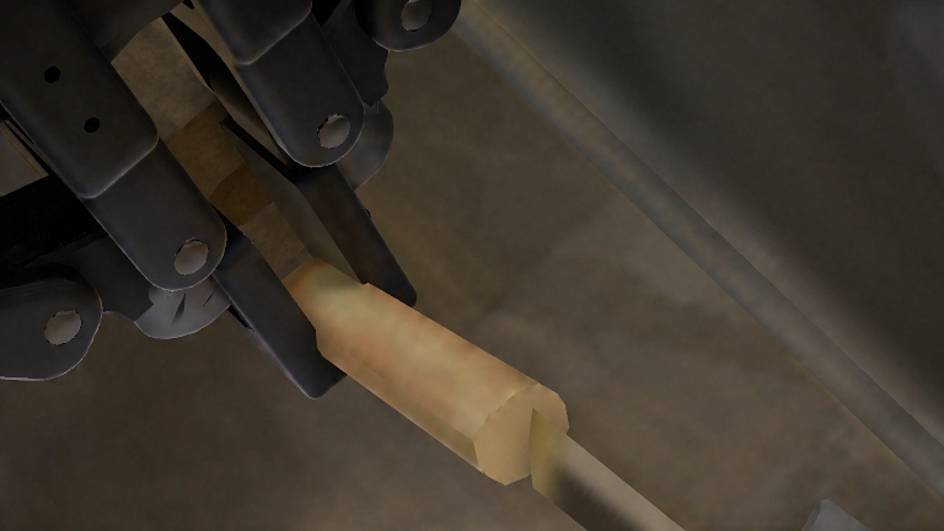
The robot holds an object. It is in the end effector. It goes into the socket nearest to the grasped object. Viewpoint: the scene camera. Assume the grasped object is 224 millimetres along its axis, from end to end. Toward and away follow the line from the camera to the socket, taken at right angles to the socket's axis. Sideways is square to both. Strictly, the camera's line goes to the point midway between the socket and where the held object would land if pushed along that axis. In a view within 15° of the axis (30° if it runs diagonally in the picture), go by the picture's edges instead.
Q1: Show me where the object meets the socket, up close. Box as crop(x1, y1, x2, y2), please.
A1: crop(60, 70, 510, 520)
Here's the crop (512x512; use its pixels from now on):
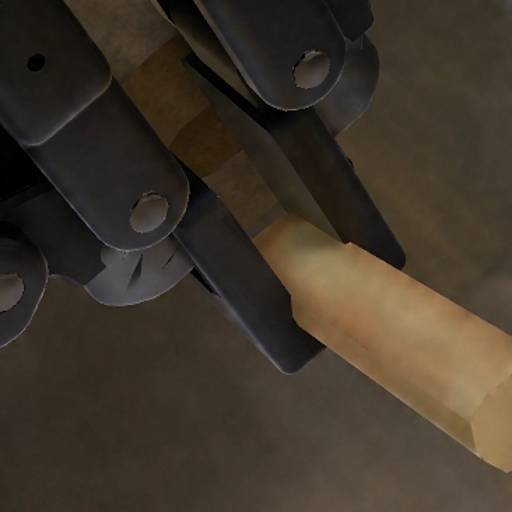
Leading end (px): (283, 256)
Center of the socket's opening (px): (214, 137)
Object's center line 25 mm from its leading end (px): (351, 305)
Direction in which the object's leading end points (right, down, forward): [-0.43, -0.23, 0.87]
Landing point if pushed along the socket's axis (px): (210, 183)
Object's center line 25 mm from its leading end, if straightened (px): (396, 366)
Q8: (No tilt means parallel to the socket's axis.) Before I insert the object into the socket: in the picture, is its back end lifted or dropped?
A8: Lifted
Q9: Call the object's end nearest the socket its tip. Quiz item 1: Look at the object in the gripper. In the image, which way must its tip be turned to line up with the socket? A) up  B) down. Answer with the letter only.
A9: A
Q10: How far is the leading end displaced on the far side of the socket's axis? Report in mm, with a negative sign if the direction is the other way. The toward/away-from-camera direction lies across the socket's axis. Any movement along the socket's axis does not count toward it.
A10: +7
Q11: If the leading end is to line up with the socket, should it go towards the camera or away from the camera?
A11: Towards
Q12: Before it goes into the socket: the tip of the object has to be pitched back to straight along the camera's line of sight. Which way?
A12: Toward the lens
